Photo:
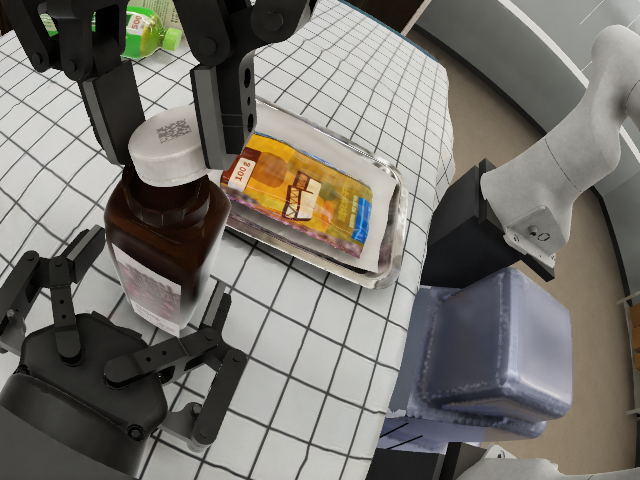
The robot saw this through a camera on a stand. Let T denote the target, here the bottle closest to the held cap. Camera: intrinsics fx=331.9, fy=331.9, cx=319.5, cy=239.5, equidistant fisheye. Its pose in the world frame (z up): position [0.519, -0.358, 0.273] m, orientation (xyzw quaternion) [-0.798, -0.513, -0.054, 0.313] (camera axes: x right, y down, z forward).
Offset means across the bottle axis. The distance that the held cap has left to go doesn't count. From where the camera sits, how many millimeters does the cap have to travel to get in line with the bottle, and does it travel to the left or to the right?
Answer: 7.0 mm, to the left
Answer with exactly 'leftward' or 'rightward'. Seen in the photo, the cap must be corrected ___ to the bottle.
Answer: leftward
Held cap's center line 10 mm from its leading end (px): [175, 133]
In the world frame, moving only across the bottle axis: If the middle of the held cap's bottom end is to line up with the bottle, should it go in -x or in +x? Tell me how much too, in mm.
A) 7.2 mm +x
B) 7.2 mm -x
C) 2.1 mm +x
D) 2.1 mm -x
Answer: C
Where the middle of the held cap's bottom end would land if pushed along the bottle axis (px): [179, 172]
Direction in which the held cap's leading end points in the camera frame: [-0.01, 0.62, 0.78]
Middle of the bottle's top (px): [162, 180]
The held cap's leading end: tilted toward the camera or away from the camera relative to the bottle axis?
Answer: Toward
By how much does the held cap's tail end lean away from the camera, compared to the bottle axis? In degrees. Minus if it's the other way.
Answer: 15
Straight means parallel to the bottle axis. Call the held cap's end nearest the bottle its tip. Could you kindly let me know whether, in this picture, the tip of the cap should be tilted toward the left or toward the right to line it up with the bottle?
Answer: The tip should be tilted toward the left.
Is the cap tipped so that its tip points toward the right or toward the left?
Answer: Its tip points toward the right.
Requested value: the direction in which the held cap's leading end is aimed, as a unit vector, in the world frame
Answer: [0.34, 0.25, -0.91]
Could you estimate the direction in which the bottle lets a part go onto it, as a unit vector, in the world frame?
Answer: [0.00, 0.00, -1.00]
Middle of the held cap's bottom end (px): [181, 154]
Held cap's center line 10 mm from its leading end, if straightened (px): [184, 137]
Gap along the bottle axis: 12.0 mm
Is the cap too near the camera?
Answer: No
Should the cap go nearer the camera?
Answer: Yes
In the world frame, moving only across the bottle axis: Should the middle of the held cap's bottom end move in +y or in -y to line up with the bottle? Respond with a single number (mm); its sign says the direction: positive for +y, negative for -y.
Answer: -8.2
